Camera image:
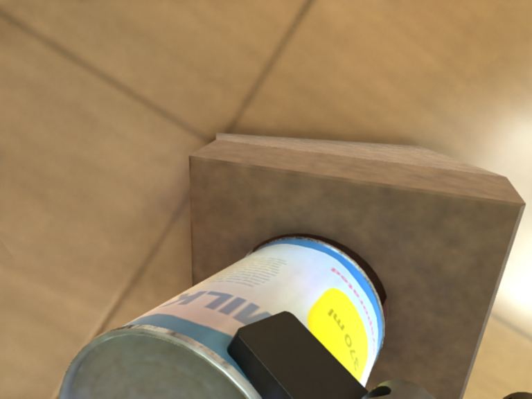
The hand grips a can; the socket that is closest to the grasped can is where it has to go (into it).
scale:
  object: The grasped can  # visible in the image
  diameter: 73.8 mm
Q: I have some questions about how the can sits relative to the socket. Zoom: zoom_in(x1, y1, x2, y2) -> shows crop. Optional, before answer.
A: zoom_in(210, 99, 510, 399)
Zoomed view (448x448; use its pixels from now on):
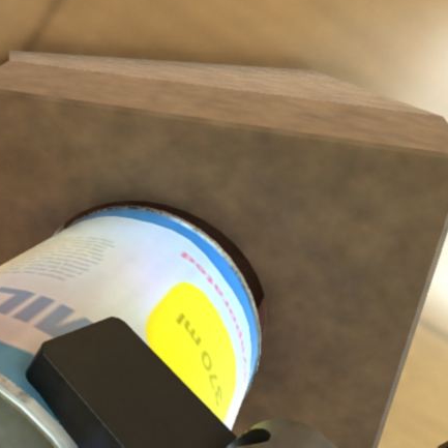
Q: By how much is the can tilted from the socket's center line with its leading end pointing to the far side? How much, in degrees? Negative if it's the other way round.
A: 10
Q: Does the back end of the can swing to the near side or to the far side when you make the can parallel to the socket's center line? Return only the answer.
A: far side
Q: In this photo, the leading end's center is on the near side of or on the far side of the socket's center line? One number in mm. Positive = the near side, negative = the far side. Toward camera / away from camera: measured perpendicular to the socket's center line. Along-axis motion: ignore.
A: 1.3
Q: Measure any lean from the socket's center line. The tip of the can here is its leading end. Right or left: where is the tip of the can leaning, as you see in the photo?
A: right
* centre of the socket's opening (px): [145, 306]
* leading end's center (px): [139, 321]
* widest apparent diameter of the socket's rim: 238 px
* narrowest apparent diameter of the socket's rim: 189 px
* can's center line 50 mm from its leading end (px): [67, 403]
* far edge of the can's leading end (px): [102, 415]
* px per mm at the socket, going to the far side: 2.5
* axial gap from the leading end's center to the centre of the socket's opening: 10.1 mm
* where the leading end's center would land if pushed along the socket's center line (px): [145, 302]
